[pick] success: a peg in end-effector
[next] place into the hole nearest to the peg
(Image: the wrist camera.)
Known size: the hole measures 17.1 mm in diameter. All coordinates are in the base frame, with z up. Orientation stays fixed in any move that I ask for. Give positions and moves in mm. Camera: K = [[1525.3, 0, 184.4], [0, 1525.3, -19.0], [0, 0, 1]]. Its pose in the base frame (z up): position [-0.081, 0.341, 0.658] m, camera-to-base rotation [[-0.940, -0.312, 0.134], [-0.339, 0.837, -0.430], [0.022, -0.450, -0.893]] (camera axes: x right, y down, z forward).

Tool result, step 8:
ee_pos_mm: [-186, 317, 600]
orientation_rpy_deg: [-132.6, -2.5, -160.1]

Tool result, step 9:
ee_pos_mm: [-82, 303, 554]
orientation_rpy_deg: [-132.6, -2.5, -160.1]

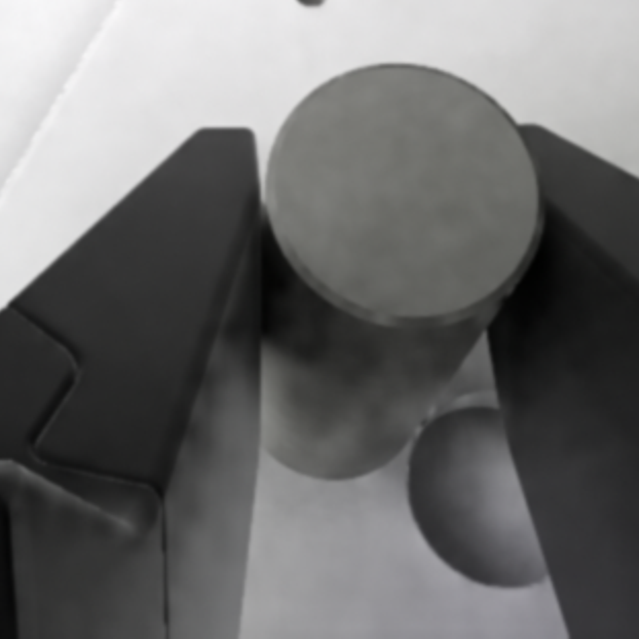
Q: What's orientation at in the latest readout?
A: [-132.6, -2.5, -160.1]
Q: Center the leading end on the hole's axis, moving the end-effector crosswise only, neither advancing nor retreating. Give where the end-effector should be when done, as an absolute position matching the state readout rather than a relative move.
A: [-100, 303, 554]
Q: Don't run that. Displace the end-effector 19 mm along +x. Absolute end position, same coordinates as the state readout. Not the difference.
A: [-63, 303, 554]
